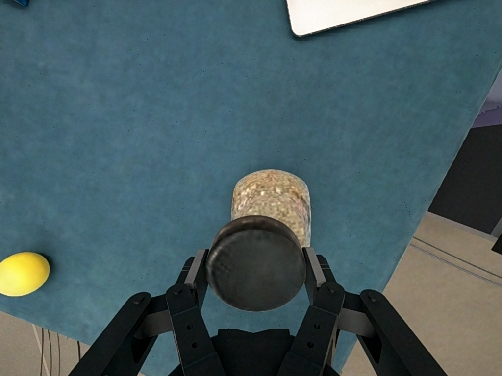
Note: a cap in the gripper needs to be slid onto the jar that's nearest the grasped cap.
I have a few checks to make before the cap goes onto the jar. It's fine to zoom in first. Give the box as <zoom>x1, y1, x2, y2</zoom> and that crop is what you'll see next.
<zoom>180, 150, 370, 340</zoom>
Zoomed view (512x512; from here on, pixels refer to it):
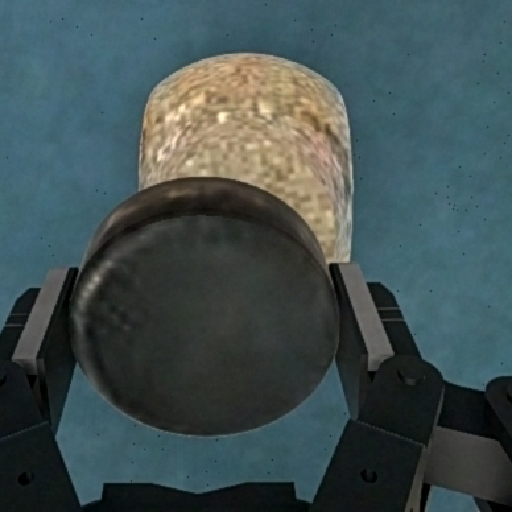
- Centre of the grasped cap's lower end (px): [204, 286]
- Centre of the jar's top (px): [244, 232]
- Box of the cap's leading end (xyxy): [82, 176, 328, 384]
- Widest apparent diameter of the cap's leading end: 246 px
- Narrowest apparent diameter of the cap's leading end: 208 px
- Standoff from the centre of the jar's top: 22 mm
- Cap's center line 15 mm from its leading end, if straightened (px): [200, 312]
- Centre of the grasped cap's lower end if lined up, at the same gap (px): [243, 260]

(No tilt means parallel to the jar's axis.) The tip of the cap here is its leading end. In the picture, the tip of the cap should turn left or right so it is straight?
right

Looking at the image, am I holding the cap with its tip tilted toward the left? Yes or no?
Yes

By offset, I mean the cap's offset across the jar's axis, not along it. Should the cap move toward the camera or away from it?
toward

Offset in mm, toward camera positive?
-8 mm

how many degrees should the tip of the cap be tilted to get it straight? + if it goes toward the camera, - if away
-11°

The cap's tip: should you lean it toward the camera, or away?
away
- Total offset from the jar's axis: 13 mm
